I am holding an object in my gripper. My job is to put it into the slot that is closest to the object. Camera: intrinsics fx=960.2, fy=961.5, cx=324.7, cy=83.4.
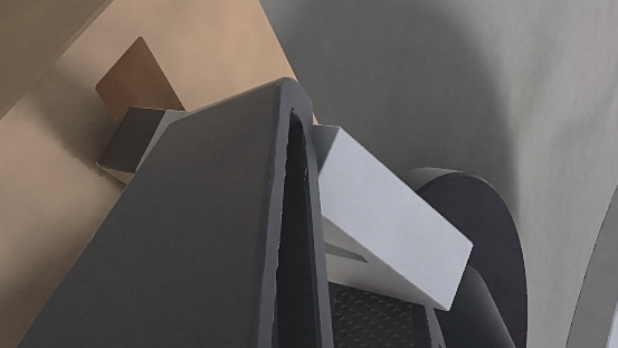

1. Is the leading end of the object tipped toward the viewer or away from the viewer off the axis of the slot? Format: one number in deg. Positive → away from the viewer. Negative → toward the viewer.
+9
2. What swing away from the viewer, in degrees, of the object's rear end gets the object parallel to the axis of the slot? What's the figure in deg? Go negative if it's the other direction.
+9
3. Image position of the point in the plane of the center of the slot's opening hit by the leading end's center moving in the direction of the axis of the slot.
(157, 180)
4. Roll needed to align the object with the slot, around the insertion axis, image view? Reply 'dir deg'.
cw 17
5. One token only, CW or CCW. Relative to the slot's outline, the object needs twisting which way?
CW
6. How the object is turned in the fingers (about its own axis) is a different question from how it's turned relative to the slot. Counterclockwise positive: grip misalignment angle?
+18°
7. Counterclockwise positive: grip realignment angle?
-18°
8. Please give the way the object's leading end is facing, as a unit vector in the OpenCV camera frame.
[-0.72, -0.04, 0.69]
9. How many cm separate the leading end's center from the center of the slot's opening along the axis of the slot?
0.39 cm
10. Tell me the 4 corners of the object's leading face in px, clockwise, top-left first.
(120, 105), (256, 203), (232, 256), (89, 163)
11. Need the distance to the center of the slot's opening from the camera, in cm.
12.4 cm
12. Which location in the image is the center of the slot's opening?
(168, 141)
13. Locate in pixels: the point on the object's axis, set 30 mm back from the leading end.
(361, 218)
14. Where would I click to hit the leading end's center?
(179, 185)
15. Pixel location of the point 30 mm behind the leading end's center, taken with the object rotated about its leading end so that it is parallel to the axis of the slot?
(387, 222)
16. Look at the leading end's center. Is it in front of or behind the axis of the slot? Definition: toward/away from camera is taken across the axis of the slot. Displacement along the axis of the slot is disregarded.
in front
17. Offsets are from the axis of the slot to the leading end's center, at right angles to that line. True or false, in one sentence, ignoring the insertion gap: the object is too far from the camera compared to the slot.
False, it is not too far from the camera.
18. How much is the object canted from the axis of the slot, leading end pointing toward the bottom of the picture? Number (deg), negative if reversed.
0
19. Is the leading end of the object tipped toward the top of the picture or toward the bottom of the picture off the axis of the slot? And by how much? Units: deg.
0°
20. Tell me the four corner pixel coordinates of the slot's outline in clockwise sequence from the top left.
(140, 34), (230, 186), (193, 239), (93, 87)
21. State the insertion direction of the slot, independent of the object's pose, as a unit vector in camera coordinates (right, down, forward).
[-0.82, -0.07, 0.57]
